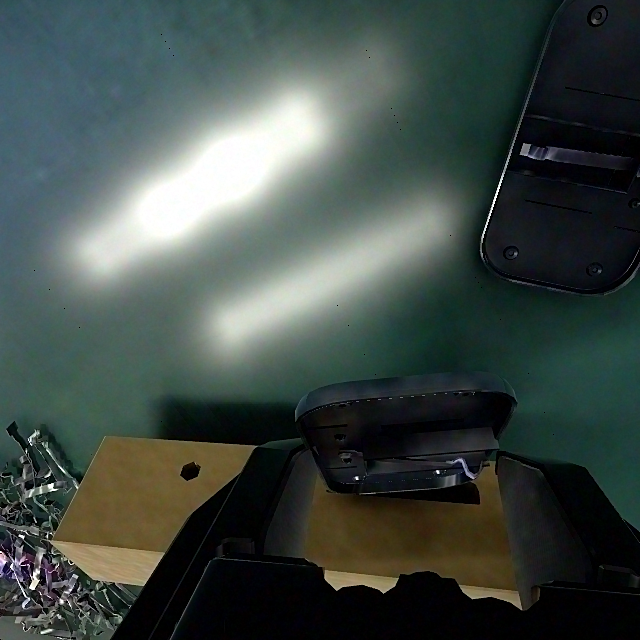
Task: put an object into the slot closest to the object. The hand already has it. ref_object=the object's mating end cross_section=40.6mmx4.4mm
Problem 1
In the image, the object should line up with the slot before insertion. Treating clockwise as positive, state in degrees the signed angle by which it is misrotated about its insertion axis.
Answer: -9°

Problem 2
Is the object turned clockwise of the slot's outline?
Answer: No.

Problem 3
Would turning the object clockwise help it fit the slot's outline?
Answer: Yes.

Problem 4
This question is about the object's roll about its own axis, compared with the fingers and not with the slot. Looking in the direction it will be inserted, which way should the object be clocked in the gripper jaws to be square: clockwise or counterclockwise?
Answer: Clockwise

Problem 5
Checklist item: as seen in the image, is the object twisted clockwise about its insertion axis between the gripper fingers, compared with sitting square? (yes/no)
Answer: No

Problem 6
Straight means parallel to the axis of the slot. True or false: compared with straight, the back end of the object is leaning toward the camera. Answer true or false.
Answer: true
